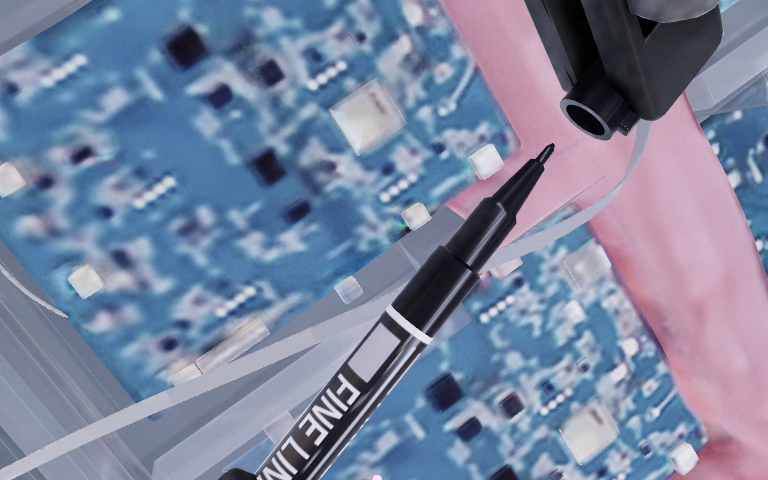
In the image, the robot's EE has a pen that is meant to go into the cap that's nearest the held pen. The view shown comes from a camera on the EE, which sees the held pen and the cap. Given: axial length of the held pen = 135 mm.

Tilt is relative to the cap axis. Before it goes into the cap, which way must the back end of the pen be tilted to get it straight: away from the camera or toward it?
The back end must be tilted 8° toward the camera.
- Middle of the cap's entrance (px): (585, 119)
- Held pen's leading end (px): (553, 144)
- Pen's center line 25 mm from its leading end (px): (464, 254)
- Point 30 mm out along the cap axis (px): (479, 249)
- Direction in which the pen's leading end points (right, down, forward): [0.62, -0.78, -0.04]
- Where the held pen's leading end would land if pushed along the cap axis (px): (577, 114)
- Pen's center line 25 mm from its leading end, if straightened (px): (464, 252)
